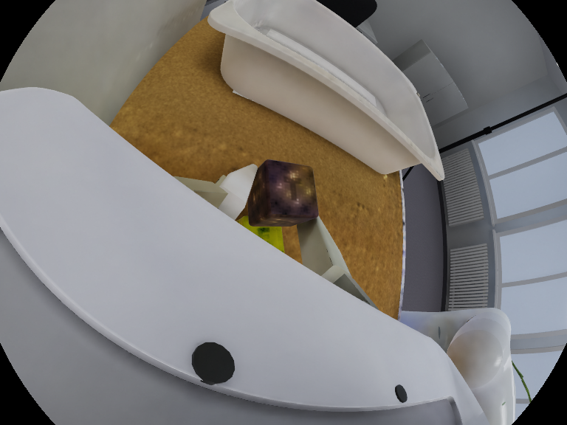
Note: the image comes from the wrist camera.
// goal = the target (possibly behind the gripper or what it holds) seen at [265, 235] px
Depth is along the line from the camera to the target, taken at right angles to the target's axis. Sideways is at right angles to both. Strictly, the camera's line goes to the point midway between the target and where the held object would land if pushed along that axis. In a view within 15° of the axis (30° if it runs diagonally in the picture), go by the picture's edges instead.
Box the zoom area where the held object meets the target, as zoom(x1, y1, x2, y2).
zoom(170, 120, 340, 290)
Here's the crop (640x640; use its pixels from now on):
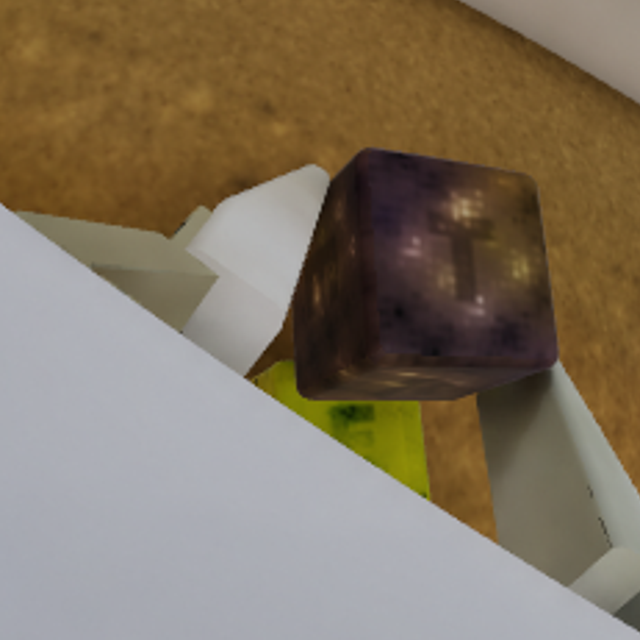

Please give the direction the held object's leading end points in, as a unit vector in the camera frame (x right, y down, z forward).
[-0.48, 0.22, 0.85]

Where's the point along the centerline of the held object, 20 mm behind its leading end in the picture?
[419, 284]

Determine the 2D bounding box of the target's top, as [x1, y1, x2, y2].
[277, 358, 433, 519]

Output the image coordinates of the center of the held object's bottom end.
[372, 313]

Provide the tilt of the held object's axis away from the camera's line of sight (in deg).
30

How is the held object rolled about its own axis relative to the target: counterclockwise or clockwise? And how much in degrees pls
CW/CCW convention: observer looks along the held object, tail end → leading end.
2° clockwise

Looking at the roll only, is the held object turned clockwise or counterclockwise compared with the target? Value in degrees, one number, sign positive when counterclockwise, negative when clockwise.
-2

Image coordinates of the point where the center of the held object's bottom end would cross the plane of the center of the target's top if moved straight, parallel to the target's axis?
[325, 342]

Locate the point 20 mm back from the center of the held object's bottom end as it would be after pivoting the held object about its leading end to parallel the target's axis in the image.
[419, 284]

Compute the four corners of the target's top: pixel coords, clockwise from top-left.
[277, 361], [415, 358], [433, 504], [293, 519]

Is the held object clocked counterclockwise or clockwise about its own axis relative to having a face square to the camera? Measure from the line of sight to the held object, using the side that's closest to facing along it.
clockwise

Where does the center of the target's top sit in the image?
[357, 435]

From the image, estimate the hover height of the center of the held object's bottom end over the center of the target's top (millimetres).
26.0

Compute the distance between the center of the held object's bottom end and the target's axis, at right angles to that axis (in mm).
22.5
